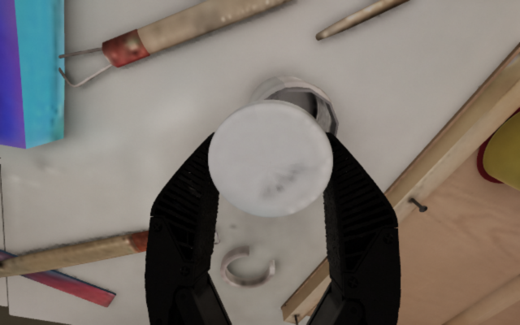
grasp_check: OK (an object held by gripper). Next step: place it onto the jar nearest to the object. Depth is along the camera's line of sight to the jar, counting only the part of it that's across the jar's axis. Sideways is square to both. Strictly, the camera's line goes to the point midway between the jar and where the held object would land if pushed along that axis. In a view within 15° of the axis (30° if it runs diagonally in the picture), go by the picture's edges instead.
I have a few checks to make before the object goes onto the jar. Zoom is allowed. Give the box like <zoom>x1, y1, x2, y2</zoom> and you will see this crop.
<zoom>120, 10, 350, 240</zoom>
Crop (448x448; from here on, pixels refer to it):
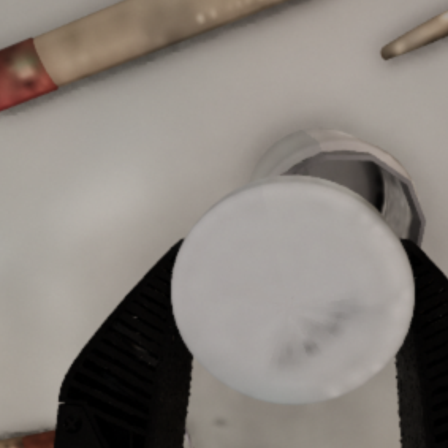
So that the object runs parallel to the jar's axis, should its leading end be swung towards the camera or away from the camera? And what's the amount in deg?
6° towards
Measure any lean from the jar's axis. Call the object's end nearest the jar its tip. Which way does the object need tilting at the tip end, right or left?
Left
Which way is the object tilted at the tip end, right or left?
Right
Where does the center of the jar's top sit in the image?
(340, 242)
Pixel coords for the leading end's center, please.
(291, 290)
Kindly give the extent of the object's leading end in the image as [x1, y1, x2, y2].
[181, 174, 406, 383]
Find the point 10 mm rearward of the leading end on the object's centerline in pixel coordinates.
(289, 307)
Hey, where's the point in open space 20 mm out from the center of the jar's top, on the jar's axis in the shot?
(356, 267)
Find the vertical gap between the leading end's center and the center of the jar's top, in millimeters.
22.5
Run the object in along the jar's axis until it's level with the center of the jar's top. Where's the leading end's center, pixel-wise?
(284, 259)
